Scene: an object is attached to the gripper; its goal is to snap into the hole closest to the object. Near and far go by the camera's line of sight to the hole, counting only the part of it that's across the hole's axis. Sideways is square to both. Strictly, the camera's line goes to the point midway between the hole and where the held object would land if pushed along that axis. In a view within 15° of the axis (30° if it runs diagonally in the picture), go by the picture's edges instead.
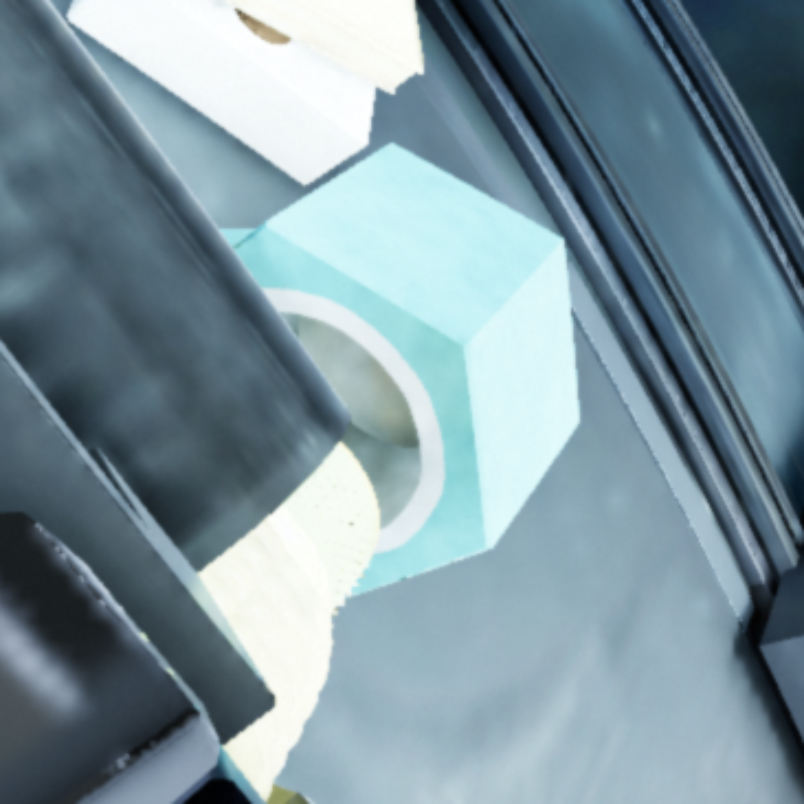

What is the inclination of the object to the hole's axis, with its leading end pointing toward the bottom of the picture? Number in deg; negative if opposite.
-3
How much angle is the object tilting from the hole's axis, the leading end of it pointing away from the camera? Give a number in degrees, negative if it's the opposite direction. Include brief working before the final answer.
Leading end at (282, 495)
10 mm back along its center line: (238, 545)
If it were straight, that would be at (232, 543)
The difference has a component of 3.5 px nearer to the camera
At about 5.71 px/mm, that's 3.5 / 5.71 = 0.6 mm
Its rear end leans asin(0.6 / 10) = 3° that way, so its leading end points further from the camera
Final answer: 3
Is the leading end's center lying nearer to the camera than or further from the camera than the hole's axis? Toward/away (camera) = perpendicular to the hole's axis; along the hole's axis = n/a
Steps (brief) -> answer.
Leading end at (282, 495), hole at (307, 429)
Gap along the axis ≈ 21.7 mm
Pushed straight in, it lands at (373, 407)
Its miss has a component of 63.6 px nearer to the camera
Scale that way ≈ 5.51 px/mm
Offset = 63.6 / 5.51 = 11.5 mm
Final answer: nearer
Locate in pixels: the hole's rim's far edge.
(246, 487)
